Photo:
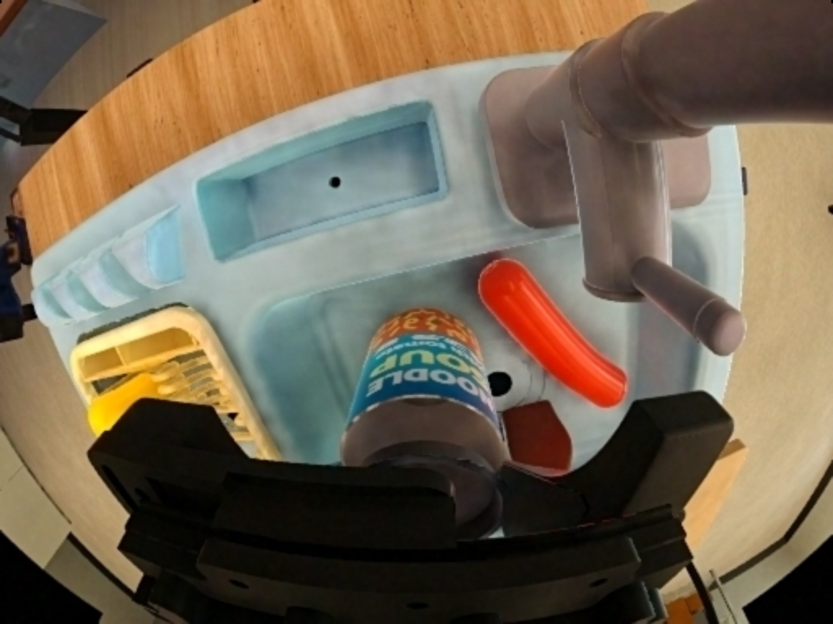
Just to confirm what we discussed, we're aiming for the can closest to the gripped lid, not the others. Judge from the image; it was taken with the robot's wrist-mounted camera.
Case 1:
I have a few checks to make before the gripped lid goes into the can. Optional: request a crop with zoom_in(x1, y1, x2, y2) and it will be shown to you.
zoom_in(240, 290, 550, 600)
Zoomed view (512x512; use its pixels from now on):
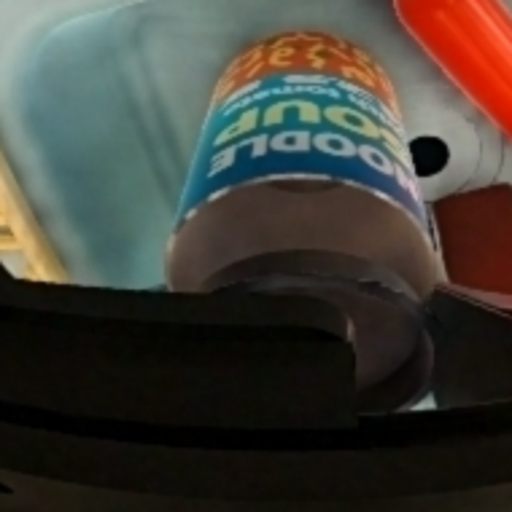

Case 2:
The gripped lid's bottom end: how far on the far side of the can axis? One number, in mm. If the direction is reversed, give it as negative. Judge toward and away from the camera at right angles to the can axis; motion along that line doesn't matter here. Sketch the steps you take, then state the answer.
Leading end at (302, 335), can at (300, 283)
Gap along the axis ≈ 1.3 mm
Pushed straight in, it lands at (302, 331)
Its miss has a component of 47.8 px away from the camera
Scale that way ≈ 2.78 px/mm
Offset = 47.8 / 2.78 = 17.2 mm
Answer: 17.2

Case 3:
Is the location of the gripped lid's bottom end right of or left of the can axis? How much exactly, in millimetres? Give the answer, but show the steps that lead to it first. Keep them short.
Leading end at (302, 335), can at (300, 283)
Gap along the axis ≈ 1.3 mm
Pushed straight in, it lands at (302, 331)
Its miss has a component of 3.5 px right
Scale that way ≈ 4.28 px/mm
Offset = 3.5 / 4.28 = 0.8 mm
Answer: Right, 0.8 mm
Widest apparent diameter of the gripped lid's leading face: 243 px
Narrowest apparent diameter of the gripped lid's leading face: 149 px
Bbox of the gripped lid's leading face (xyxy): [180, 249, 424, 399]
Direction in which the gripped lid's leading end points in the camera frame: [0.00, -0.37, 0.93]
